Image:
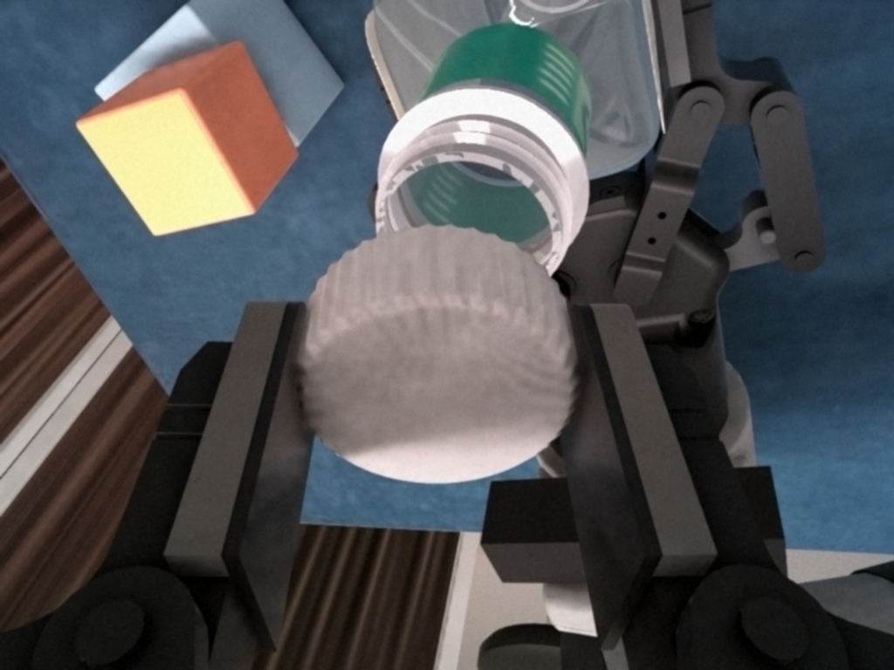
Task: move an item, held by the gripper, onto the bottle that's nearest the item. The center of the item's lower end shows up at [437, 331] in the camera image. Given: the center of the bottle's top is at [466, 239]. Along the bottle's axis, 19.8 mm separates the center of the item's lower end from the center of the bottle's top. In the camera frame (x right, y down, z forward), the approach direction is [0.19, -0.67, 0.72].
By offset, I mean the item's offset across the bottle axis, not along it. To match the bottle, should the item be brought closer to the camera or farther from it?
Closer
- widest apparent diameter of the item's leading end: 262 px
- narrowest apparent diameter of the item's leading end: 193 px
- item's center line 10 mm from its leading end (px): [437, 383]
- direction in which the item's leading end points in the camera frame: [-0.01, -0.68, 0.73]

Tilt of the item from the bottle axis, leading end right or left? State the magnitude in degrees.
left, 11 degrees

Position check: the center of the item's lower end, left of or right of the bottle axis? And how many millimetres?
left, 0.2 mm

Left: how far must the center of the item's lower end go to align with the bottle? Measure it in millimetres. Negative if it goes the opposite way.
-0.2
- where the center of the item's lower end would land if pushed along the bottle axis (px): [461, 251]
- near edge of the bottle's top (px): [491, 156]
